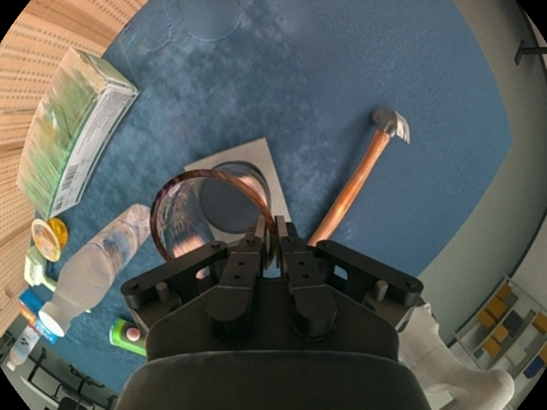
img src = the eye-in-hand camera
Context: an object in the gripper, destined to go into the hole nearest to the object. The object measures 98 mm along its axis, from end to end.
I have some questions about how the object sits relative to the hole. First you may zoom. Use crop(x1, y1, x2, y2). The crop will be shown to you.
crop(170, 120, 330, 280)
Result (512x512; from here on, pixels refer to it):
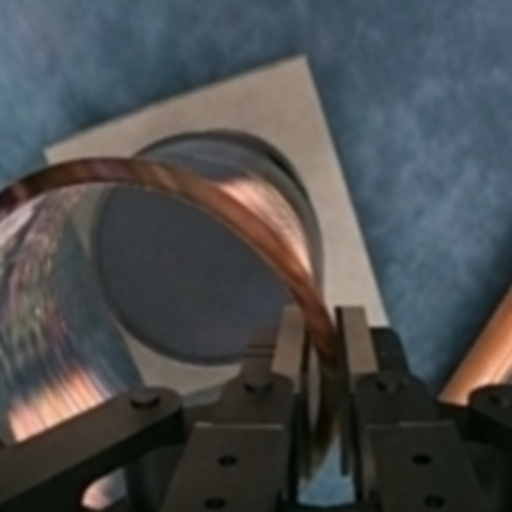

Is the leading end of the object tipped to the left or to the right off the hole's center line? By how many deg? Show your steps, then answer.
Leading end at (205,252)
50 mm back along its center line: (169,302)
If it were straight, that would be at (194,309)
The difference has a component of 25.9 px to the left
At about 3.66 px/mm, that's 25.9 / 3.66 = 7.1 mm
Its tail end leans asin(7.1 / 50) = 8° that way, so its leading end points to the right
=> right, 8°

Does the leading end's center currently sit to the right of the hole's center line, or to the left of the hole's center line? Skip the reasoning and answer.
left

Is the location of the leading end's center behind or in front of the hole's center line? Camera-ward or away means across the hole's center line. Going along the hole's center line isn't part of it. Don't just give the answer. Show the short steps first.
Leading end at (205,252), hole at (218,227)
Gap along the axis ≈ 61.4 mm
Pushed straight in, it lands at (213,207)
Its miss has a component of 18.3 px toward the viewer
Scale that way ≈ 2.28 px/mm
Offset = 18.3 / 2.28 = 8.0 mm
=> in front

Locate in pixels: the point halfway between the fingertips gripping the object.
(325,358)

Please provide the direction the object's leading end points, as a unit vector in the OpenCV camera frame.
[0.02, -0.29, 0.96]

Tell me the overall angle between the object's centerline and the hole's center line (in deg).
8°
